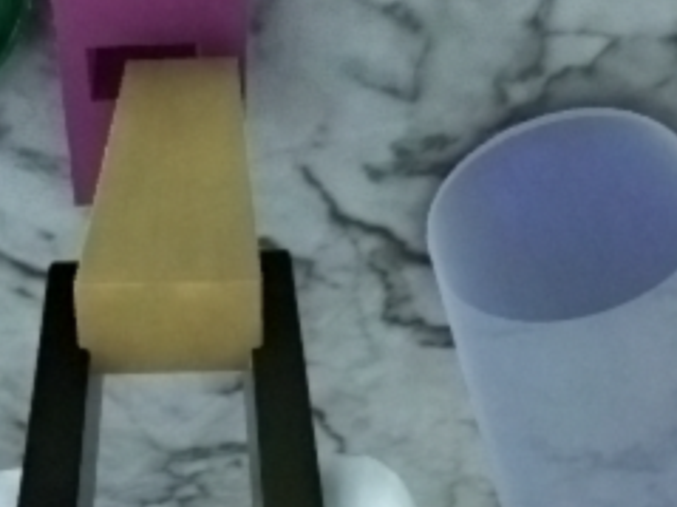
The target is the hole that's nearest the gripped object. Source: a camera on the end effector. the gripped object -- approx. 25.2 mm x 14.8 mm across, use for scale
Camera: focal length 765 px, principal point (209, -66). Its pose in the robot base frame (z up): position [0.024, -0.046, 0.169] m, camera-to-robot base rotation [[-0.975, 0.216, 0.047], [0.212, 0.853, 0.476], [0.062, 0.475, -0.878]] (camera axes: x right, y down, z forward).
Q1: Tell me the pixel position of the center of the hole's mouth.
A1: (144, 72)
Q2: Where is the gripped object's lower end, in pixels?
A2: (182, 87)
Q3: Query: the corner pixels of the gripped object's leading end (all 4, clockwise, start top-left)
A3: (126, 59), (237, 56), (238, 115), (129, 118)
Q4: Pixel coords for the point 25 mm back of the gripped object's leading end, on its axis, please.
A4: (179, 143)
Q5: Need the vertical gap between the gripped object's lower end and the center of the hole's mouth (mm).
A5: 5
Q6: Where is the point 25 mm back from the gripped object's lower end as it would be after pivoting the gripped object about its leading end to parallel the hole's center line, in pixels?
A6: (186, 168)
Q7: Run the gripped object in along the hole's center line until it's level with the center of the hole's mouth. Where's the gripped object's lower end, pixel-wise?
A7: (182, 72)
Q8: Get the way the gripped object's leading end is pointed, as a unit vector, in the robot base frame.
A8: [0.00, 0.25, -0.97]
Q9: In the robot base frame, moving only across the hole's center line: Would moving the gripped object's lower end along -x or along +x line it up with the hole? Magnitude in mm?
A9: 9 mm +x
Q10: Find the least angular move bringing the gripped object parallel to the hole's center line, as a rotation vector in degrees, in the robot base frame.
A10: [-14, 0, 0]
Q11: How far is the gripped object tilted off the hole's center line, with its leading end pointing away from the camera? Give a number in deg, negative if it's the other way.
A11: 14
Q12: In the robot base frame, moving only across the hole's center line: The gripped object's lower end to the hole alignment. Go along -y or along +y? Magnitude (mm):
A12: 2 mm -y
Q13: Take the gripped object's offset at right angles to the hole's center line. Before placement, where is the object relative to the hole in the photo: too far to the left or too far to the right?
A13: It's too far to the right.
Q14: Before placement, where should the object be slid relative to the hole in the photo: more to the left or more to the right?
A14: It should be slid more to the left.
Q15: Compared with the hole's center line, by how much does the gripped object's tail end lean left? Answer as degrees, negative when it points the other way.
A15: 3
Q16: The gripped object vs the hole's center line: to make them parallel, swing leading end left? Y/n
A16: Yes
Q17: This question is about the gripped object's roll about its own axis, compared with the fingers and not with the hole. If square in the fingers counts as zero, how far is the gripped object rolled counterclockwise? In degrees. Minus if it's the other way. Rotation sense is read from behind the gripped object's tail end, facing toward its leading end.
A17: 1
